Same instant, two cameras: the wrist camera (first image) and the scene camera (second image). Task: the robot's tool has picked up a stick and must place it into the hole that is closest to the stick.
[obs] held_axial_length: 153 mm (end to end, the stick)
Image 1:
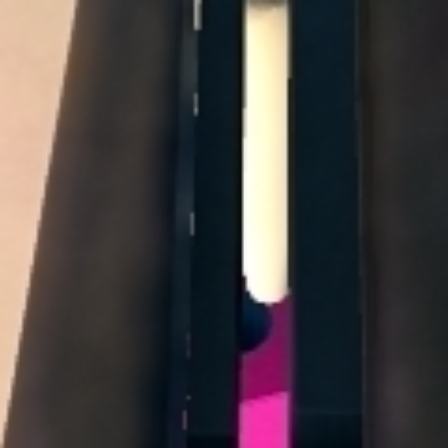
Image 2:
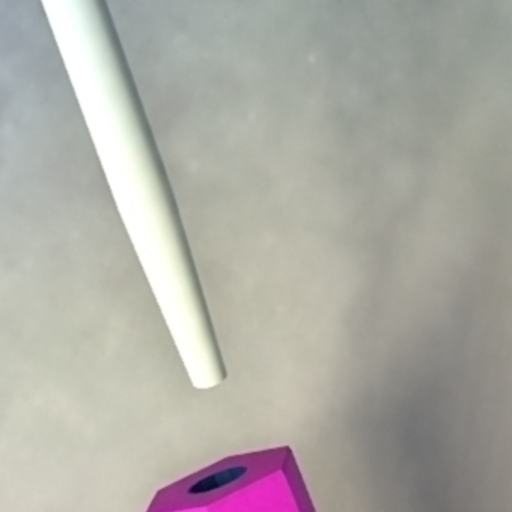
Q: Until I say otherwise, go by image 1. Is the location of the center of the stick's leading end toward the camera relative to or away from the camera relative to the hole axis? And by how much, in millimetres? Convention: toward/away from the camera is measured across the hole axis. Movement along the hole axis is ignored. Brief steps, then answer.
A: Image 1: leading end at (268, 283), hole at (234, 322)
Image 2: leading end at (211, 383), hole at (217, 480)
Let g be the gap along the axis, d the offset away from image 1's camera, and s the offset to the right in image 1
s ≈ 2.7 mm
In image 1 it looks 2.7 mm out along the axis: 0.51 g + 0.86 d - 0.01 s = 2.7
In image 2 it looks 8.4 mm out along the axis: 0.97 g + 0.23 d + 0.02 s = 8.4
Solving: g = 9.1 mm, d = -2.2 mm
So: Toward, 2.2 mm

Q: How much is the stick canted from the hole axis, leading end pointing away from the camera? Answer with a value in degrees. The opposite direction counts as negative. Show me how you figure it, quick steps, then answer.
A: If it were straight, the stick would be seen about 31° from end-on
It's seen about 16° from end-on
Its back end leans 31 - 16 = 15° toward the camera, so its leading end points away from the camera
So: 15

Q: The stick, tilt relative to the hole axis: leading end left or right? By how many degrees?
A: 0 degrees
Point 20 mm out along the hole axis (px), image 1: (227, 179)
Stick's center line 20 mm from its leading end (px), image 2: (138, 180)
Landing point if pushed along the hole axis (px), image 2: (247, 473)
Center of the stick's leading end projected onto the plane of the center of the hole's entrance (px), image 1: (270, 346)
